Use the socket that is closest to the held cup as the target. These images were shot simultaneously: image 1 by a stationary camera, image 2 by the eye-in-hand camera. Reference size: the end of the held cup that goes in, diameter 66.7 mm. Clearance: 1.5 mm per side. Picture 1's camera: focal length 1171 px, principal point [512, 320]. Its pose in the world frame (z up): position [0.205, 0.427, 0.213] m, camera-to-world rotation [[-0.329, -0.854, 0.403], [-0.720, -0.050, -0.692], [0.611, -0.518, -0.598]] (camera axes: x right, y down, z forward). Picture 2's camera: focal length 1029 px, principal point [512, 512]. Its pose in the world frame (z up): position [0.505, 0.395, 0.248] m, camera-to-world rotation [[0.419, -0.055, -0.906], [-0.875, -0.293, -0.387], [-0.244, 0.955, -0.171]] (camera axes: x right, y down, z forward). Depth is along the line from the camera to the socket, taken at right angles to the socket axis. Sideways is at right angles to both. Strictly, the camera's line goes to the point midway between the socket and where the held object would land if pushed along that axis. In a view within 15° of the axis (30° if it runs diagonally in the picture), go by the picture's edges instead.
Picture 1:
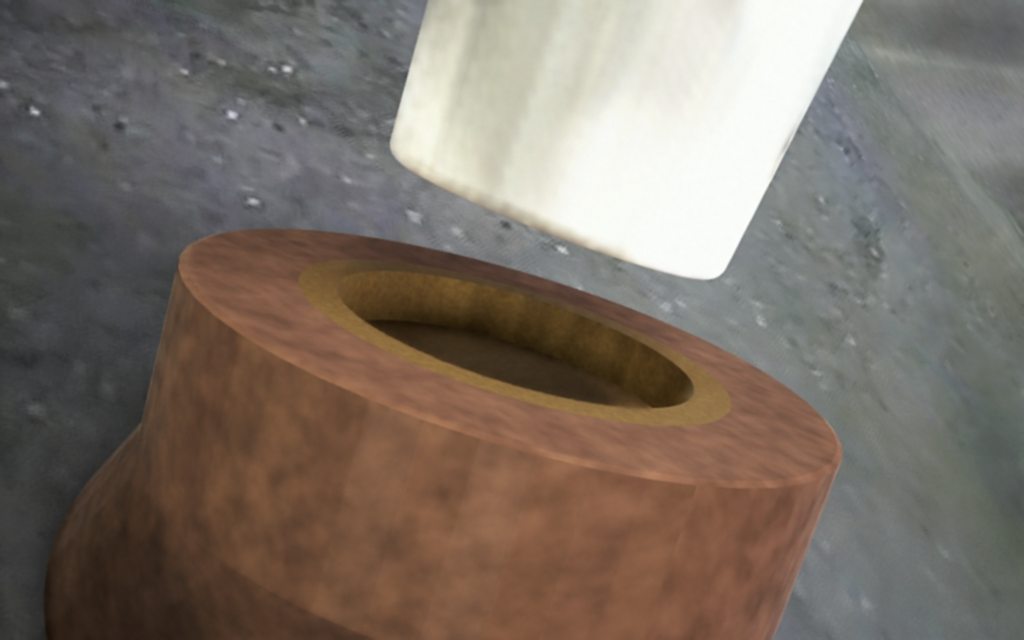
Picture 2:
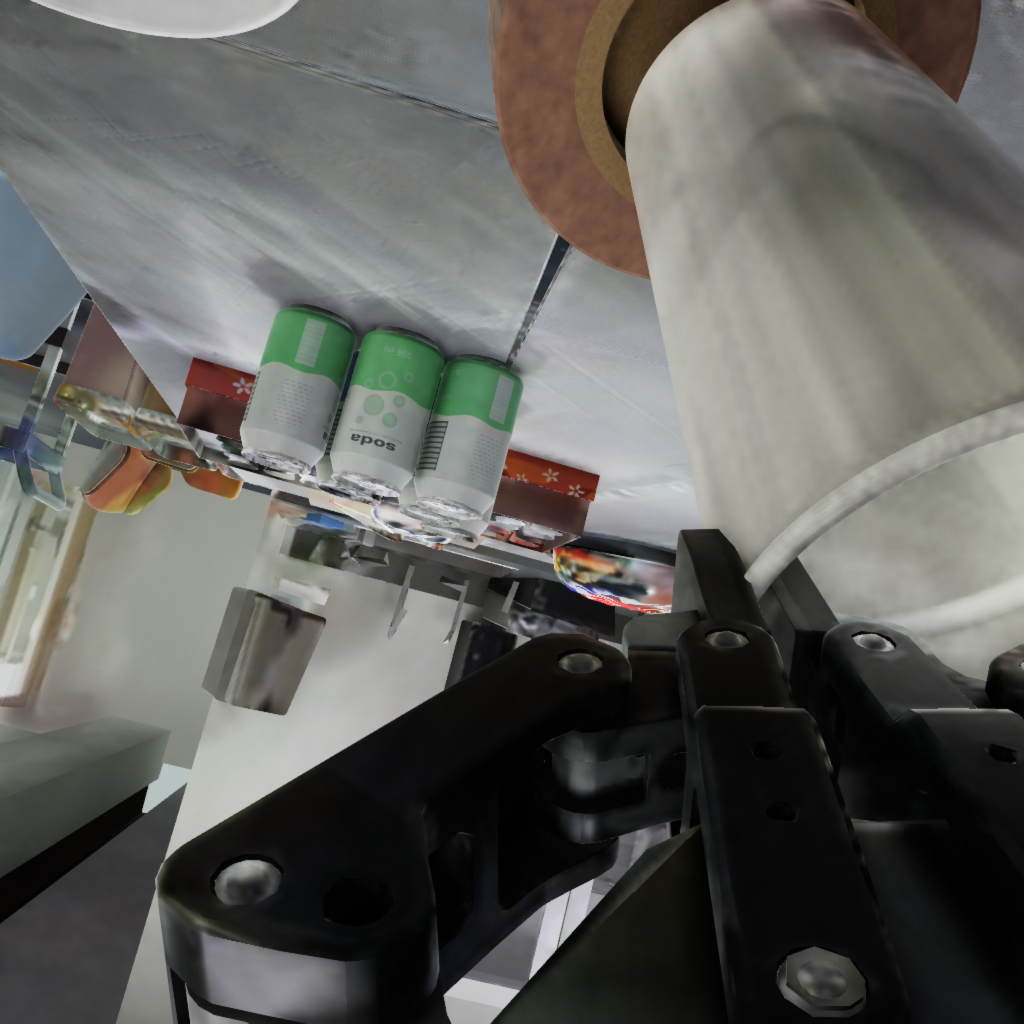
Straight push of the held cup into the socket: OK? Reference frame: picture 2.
Not yet. Swing the held cup's back end 5° toward the viewer, pivoting on its leading end. Then guide it straight in.
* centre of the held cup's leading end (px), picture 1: [553, 216]
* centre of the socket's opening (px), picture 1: [517, 333]
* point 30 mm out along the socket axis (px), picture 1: [563, 180]
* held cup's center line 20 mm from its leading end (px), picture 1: [592, 113]
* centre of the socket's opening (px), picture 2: [734, 79]
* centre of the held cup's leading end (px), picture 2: [754, 120]
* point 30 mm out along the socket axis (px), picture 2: [760, 133]
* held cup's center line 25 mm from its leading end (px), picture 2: [783, 176]
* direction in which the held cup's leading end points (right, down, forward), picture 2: [-0.12, -0.76, 0.64]
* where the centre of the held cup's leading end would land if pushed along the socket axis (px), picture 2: [734, 80]
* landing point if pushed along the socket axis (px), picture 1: [517, 333]
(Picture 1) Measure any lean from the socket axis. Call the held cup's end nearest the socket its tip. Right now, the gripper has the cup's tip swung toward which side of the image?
Left
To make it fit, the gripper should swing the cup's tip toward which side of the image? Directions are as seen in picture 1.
Right
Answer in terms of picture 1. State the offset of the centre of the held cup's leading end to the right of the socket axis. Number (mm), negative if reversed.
0.1
